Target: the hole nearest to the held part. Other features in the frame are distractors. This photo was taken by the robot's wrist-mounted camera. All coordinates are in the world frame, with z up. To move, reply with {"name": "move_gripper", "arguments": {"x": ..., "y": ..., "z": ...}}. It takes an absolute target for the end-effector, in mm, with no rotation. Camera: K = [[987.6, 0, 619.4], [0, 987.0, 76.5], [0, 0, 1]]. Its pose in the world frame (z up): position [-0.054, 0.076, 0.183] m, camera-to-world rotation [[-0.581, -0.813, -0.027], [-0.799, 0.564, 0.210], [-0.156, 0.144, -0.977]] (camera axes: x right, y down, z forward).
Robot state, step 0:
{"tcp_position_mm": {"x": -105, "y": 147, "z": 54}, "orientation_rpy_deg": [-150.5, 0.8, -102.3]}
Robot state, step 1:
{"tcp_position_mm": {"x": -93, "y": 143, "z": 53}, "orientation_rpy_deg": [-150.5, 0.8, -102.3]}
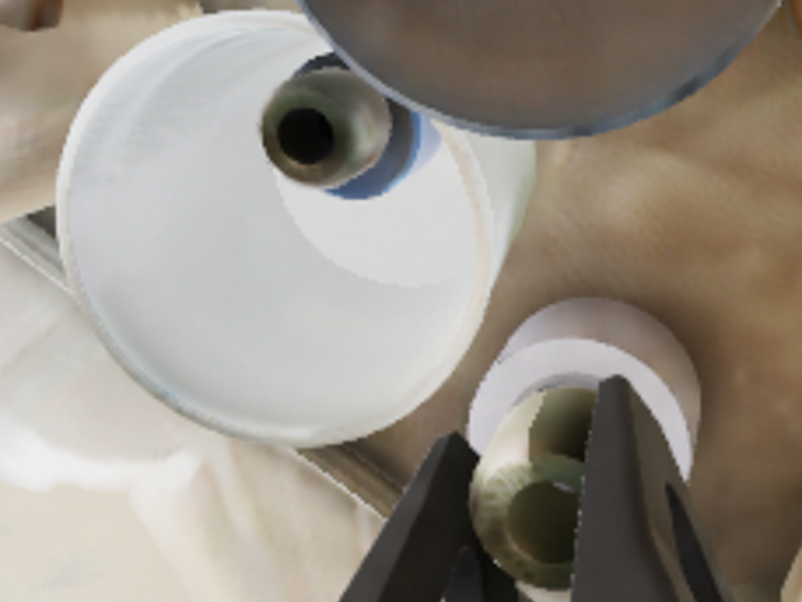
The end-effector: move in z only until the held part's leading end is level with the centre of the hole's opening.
{"name": "move_gripper", "arguments": {"x": -93, "y": 143, "z": 24}}
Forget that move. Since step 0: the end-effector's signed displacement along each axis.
{"x": 12, "y": -4, "z": -1}
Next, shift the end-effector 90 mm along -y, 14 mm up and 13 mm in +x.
{"name": "move_gripper", "arguments": {"x": -80, "y": 53, "z": 67}}
